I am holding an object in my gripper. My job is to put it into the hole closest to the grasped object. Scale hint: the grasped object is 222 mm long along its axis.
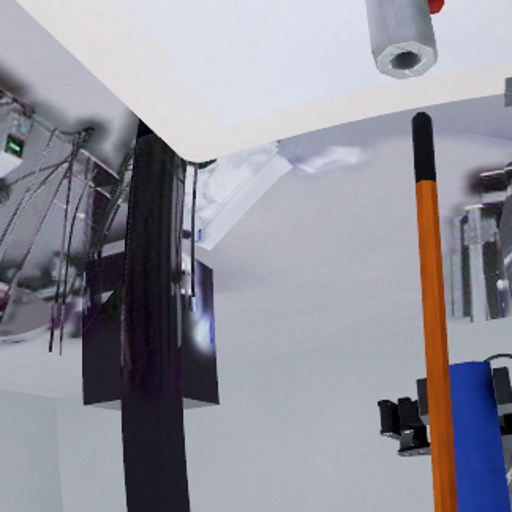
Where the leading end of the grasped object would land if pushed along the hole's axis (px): (411, 56)
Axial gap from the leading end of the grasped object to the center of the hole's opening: 28 mm

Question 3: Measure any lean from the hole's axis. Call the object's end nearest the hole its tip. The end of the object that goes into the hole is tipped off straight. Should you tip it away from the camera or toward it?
away

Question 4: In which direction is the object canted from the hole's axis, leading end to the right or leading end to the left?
Right

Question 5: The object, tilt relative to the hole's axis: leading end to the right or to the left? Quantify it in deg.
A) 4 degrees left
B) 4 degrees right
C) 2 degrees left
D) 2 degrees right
B
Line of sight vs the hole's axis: 49 degrees
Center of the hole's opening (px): (406, 61)
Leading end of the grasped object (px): (421, 114)

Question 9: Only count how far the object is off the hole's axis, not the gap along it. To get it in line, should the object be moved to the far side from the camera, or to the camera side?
To the far side from the camera, 2 mm.

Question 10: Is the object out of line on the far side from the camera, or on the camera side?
On the camera side, 2 mm.
